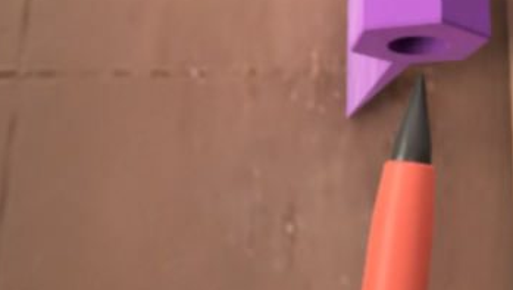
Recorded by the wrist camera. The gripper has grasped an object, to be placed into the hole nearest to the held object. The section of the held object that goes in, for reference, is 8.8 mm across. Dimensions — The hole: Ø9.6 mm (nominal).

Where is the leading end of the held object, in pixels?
x=421, y=73

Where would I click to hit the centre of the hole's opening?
x=418, y=46

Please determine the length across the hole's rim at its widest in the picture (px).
63

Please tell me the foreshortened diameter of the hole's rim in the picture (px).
19

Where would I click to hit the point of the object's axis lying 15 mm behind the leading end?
x=409, y=174

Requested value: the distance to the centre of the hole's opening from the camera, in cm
8.8 cm

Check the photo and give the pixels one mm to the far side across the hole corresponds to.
1.9

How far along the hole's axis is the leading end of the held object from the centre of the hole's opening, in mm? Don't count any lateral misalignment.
5 mm

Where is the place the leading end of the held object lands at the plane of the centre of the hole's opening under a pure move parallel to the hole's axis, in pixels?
x=420, y=41

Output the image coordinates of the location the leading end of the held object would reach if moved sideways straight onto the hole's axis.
x=418, y=77

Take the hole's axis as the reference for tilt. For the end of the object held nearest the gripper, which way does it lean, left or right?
left

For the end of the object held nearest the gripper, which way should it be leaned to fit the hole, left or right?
right
